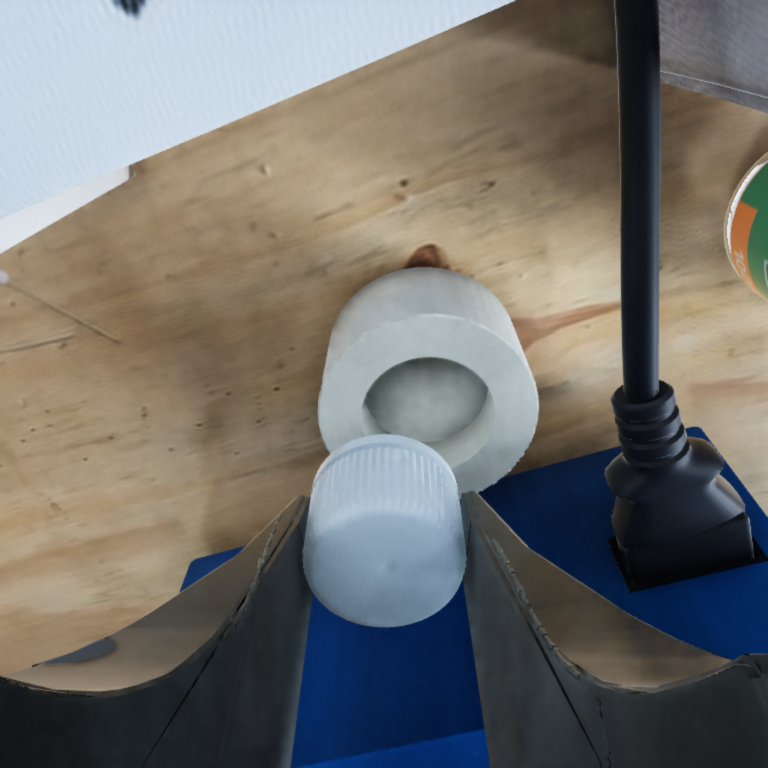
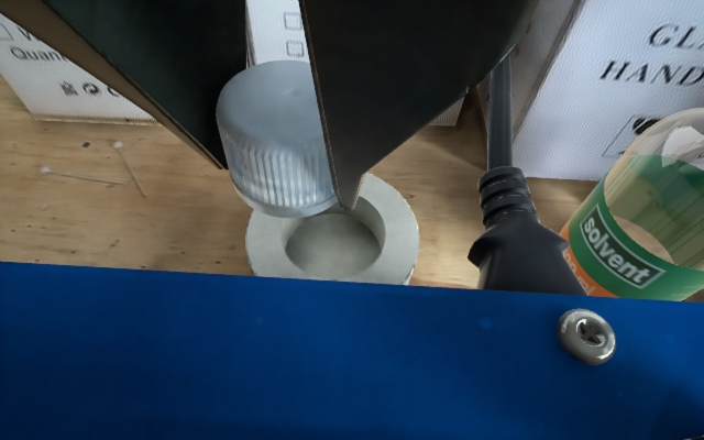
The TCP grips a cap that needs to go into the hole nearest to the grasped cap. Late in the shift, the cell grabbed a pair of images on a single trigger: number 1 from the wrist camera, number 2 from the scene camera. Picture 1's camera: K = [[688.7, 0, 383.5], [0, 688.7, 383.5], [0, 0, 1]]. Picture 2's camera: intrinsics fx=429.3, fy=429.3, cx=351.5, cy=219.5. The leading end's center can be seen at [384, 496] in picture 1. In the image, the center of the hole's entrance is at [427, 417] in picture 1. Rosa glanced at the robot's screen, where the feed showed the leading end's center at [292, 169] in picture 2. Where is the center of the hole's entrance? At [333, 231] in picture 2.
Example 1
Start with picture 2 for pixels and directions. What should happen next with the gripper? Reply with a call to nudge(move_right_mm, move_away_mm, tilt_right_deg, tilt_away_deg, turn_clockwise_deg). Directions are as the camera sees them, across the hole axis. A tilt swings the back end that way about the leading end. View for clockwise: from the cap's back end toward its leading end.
nudge(10.9, -2.1, -1, -1, 0)
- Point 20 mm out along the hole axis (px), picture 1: [432, 462]
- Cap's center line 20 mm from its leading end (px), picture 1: [384, 558]
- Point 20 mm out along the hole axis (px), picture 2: [333, 193]
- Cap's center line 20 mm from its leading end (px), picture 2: [287, 111]
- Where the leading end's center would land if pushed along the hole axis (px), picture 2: [299, 227]
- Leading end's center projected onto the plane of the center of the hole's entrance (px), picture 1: [385, 427]
